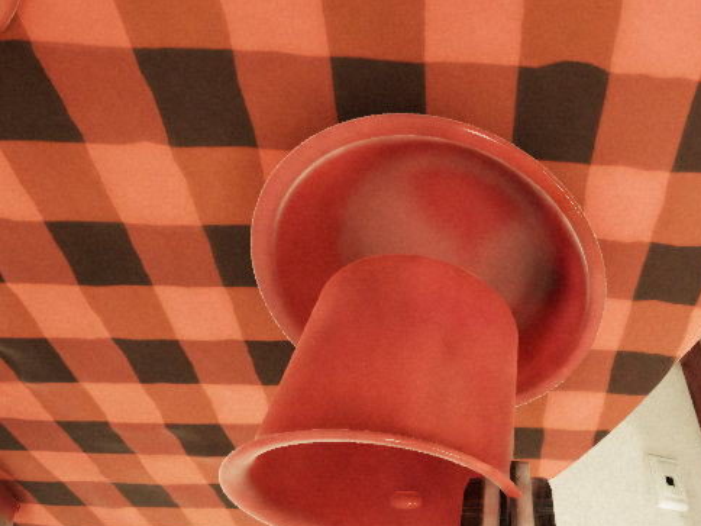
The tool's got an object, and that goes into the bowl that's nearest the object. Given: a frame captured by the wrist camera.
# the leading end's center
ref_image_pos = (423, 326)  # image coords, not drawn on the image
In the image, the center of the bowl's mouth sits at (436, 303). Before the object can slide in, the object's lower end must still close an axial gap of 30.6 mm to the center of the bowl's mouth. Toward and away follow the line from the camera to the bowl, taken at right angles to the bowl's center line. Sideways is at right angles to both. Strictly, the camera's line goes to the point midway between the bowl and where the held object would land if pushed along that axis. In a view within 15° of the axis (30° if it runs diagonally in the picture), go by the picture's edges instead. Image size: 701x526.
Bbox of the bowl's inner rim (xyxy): [264, 130, 595, 412]
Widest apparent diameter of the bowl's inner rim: 341 px
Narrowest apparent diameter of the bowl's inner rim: 268 px
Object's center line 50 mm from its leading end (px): (399, 428)
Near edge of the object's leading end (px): (443, 258)
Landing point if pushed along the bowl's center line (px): (434, 287)
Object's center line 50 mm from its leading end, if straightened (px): (397, 414)

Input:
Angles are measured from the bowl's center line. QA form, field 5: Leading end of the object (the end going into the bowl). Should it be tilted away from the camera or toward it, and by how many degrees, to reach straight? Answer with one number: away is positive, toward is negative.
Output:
9°

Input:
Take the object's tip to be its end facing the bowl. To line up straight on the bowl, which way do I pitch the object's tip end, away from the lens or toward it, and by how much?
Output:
Away from the lens, 9°

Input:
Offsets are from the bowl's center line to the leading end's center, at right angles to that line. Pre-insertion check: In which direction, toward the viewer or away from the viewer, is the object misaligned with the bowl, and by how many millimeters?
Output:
Toward the viewer, 8.7 mm

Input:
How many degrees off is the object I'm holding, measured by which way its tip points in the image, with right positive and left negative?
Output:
-2°

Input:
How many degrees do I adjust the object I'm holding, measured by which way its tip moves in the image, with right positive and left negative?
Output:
2°
